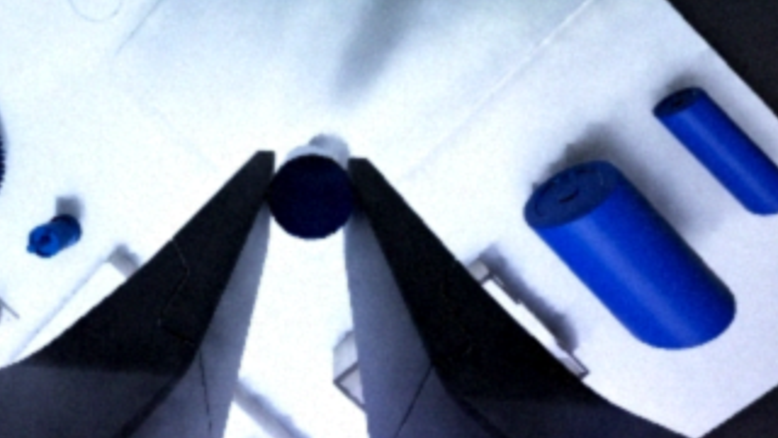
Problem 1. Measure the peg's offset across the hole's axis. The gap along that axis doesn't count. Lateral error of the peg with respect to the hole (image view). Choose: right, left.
Left
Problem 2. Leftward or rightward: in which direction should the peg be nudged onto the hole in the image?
Rightward
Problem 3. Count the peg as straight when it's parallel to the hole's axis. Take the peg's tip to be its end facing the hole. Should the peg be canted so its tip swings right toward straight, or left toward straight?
Right
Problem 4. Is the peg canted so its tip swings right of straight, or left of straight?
Left
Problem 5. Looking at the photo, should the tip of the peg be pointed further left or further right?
It should be pointed further right.
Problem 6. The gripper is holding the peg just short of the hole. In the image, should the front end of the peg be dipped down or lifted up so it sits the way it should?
up
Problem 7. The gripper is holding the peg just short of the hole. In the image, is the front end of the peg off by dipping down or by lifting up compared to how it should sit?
down
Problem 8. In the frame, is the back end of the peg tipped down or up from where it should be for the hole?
up
